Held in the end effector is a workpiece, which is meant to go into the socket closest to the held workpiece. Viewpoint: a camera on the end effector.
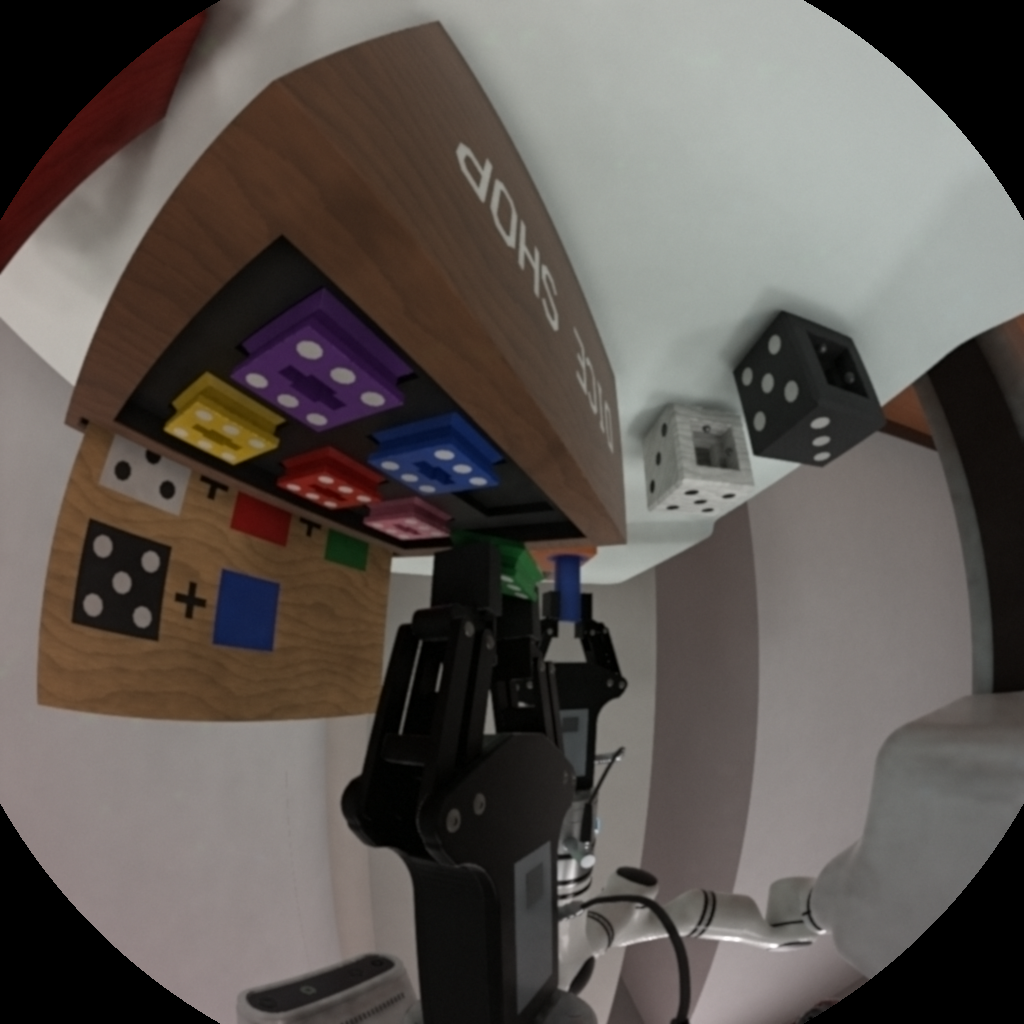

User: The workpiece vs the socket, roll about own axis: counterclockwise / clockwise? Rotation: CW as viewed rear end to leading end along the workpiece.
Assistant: Clockwise
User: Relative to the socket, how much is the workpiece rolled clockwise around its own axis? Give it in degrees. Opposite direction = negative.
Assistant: 5
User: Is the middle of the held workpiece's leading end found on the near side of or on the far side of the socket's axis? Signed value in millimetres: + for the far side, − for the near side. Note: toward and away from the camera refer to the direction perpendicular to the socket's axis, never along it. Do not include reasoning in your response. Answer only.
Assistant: -4.3
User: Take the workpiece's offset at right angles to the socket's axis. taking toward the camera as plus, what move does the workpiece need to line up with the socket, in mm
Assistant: -4.3 mm
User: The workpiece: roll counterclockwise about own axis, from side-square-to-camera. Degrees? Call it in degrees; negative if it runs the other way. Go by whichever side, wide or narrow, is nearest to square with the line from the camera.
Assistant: 25
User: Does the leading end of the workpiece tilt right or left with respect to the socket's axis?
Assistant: Right
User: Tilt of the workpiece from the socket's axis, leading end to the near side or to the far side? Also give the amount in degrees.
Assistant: Far side, 5 degrees
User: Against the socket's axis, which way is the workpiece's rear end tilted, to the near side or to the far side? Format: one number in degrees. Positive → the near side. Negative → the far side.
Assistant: 5
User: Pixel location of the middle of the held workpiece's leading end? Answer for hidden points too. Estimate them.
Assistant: (501, 550)
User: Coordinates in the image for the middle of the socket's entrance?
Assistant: (504, 501)
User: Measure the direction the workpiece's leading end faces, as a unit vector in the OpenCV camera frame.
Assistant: [0.32, -0.87, 0.38]
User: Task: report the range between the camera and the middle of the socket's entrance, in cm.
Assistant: 14.1 cm
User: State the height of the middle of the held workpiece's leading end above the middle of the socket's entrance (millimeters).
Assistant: 18.5 mm
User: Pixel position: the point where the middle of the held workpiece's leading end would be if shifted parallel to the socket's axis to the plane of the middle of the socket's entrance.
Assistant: (504, 497)
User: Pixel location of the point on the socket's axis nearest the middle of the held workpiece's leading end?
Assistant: (502, 553)
